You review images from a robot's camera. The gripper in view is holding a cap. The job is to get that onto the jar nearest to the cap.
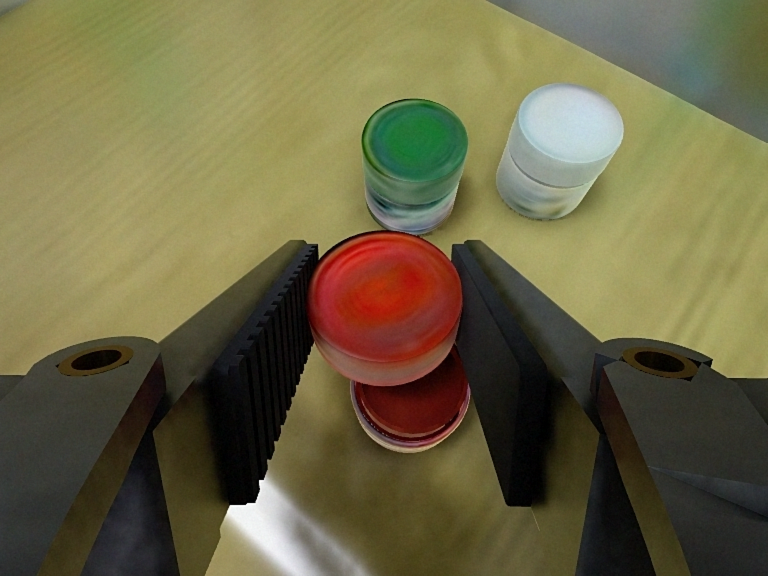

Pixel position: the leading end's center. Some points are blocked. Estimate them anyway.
(384, 317)
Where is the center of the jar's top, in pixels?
(412, 375)
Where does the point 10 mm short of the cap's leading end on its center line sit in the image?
(383, 293)
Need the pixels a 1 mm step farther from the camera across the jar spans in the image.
3.9
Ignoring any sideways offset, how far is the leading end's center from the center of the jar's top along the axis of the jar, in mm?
Hard to tell from nearly end-on: roughly 11 to 23 mm. A side view would settle it.
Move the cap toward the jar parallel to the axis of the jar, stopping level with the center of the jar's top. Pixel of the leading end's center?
(384, 337)
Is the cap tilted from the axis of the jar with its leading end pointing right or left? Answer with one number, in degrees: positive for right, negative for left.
2
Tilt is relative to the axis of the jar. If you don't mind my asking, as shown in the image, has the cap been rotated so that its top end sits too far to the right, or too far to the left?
Its top end sits 2° too far to the left.
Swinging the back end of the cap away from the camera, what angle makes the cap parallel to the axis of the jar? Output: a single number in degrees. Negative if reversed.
-10
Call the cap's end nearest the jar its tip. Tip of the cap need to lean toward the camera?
No
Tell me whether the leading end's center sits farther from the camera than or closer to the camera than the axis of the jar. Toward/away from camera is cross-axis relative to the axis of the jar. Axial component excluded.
farther
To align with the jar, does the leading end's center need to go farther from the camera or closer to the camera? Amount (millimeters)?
9 mm closer
